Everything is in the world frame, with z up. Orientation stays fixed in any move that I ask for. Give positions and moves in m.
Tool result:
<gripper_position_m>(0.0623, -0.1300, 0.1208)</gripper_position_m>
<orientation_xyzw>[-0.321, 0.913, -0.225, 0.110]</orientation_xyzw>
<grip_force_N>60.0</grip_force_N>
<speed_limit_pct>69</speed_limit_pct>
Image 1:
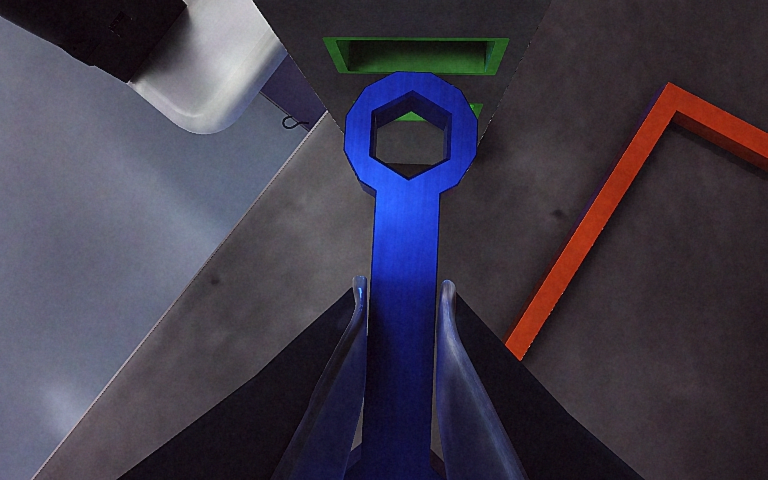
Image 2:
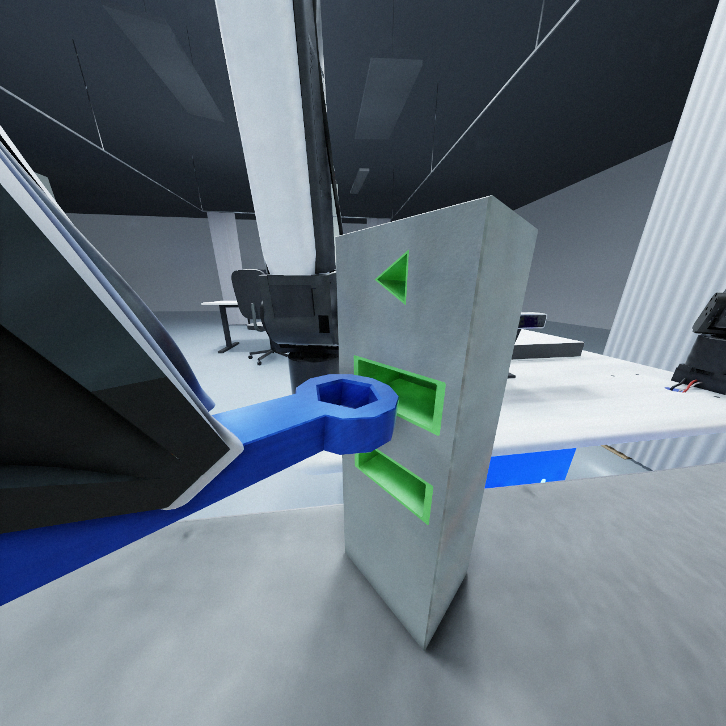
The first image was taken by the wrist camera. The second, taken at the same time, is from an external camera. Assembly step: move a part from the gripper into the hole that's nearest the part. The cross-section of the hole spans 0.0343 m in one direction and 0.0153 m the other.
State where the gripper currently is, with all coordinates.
(0.0623, -0.1300, 0.1208)

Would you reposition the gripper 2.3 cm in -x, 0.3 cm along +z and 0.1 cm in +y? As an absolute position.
(0.0393, -0.1290, 0.1238)
